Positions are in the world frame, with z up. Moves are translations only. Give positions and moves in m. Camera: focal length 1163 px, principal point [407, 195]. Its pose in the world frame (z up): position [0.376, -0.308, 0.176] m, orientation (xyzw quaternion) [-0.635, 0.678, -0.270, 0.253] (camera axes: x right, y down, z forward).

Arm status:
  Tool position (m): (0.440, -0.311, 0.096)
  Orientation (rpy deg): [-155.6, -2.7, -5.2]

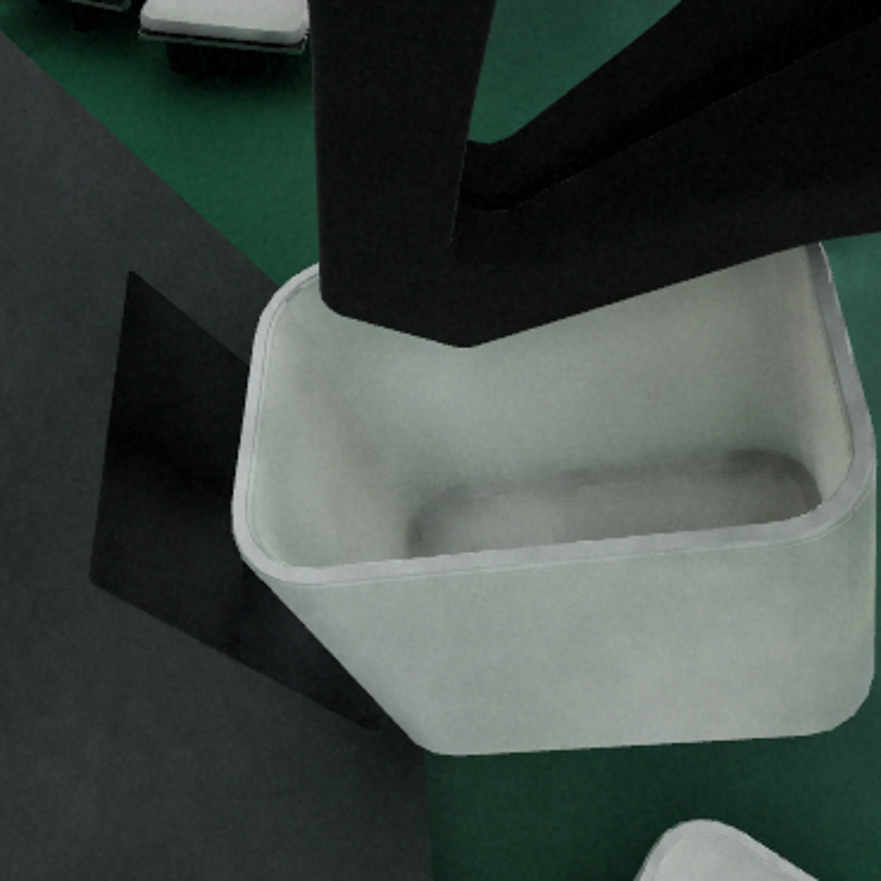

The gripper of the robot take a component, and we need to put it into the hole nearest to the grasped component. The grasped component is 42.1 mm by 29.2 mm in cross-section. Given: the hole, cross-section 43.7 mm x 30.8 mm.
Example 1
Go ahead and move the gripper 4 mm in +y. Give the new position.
(0.440, -0.307, 0.096)
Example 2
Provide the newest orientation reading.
[-155.6, -2.7, -5.2]
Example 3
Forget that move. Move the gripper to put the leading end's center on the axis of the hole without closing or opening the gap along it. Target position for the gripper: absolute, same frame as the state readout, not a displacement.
(0.445, -0.311, 0.096)
